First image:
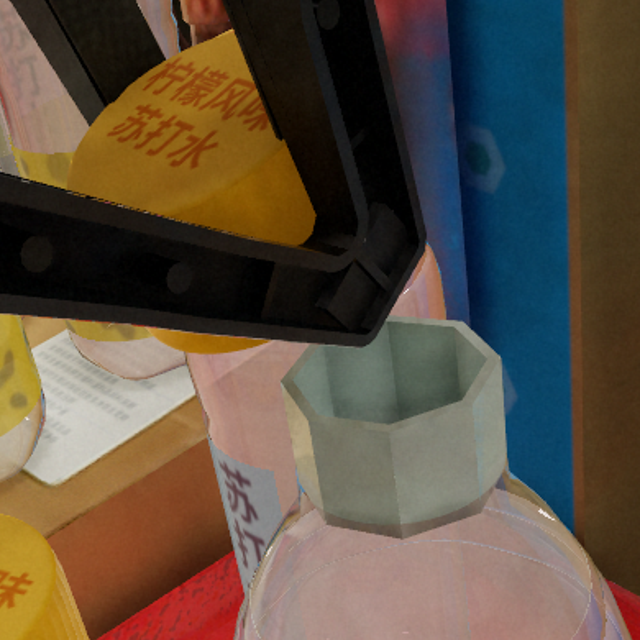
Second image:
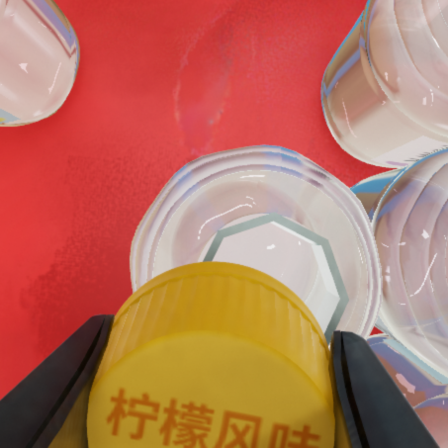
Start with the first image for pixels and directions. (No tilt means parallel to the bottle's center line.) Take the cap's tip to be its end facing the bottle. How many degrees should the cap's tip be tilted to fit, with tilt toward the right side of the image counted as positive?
-14°

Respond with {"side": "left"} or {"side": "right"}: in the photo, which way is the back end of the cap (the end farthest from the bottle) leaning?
{"side": "left"}

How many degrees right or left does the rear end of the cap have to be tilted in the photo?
14° right.

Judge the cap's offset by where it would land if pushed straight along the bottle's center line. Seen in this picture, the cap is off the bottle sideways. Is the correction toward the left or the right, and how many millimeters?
Toward the right, 12 mm

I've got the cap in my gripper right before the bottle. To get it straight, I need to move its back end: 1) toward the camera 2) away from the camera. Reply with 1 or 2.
2

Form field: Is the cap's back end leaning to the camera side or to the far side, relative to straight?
The back end leans 11° to the camera side.
